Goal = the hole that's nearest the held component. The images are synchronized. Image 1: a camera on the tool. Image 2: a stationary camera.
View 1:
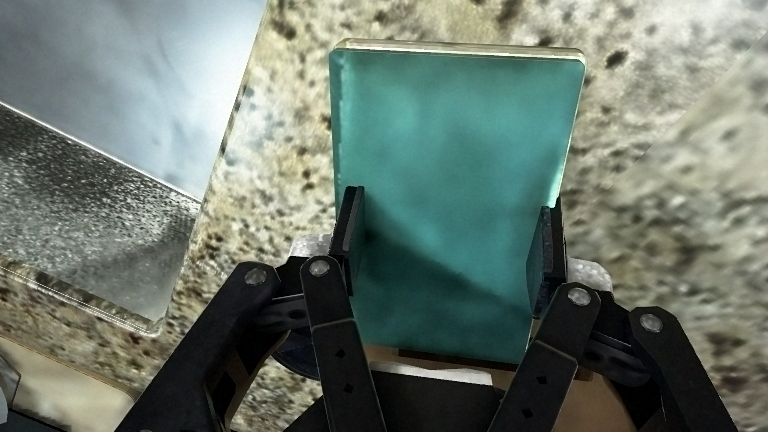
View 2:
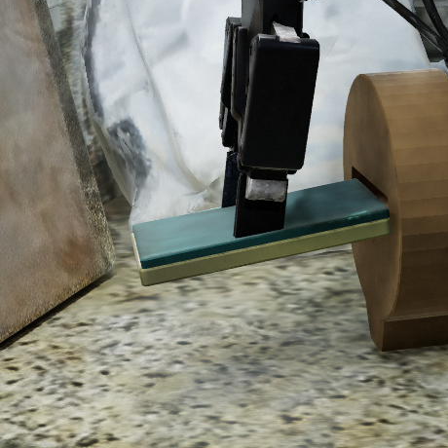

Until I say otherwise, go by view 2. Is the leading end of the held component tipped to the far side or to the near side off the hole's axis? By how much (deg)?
near side, 2°
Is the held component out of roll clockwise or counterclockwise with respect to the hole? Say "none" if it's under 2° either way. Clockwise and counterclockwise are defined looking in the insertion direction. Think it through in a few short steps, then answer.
Across its leading end, its midline runs from (372, 192) to (376, 217)
Matched to the hole, that would run from (372, 192) to (376, 217)
So it's rolled about 0°
So: none
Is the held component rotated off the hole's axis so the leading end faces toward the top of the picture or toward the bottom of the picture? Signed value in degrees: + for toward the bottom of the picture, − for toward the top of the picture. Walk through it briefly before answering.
Leading end at (374, 204)
50 mm back along its center line: (275, 225)
If it were straight, that would be at (274, 213)
The difference has a component of 11.7 px toward the bottom of the picture
At about 2.06 px/mm, that's 11.7 / 2.06 = 5.7 mm
Its tail end leans asin(5.7 / 50) = 7° that way, so its leading end points toward the top of the picture
So: -7
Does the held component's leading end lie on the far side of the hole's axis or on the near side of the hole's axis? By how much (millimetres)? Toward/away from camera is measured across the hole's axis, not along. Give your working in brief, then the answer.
View 2: leading end at (374, 204), hole at (369, 198)
View 1: leading end at (432, 342), hole at (491, 349)
Let g be the gap along the axis, d the offset away from view 2's camera, and s the offset downward in view 2
s ≈ 3.5 mm
In view 2 it looks -2.3 mm out along the axis: 0.98 g + 0.21 d = -2.3
In view 1 it looks -23.9 mm across the axis (right is positive): 0.93 d - 0.36 s = -23.9
Solving: g = 2.9 mm, d = -24.3 mm
So: near side, 24.3 mm
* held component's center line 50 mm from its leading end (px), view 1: (439, 241)
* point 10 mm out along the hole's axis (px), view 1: (493, 334)
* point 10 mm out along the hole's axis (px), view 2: (350, 199)
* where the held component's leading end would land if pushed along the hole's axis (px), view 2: (380, 204)
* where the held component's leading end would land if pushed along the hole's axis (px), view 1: (431, 346)
